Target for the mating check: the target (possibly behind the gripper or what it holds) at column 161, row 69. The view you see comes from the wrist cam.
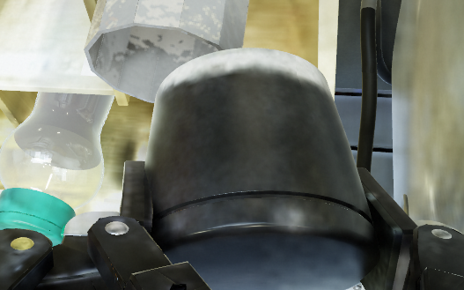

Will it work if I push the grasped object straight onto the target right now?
Not yet. Tilt the grasped object's rear end 9° left and 6° to the far side, pivoting on its leading end. Move the grasped object 25.1 mm left and 6.9 mm to the far side. Then push it straight on.
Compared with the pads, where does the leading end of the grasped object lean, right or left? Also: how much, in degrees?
1° right
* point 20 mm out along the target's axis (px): [149, 127]
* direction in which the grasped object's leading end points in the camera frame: [0.01, -0.83, 0.56]
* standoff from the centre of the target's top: 9.5 mm
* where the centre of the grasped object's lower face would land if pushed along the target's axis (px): [244, 71]
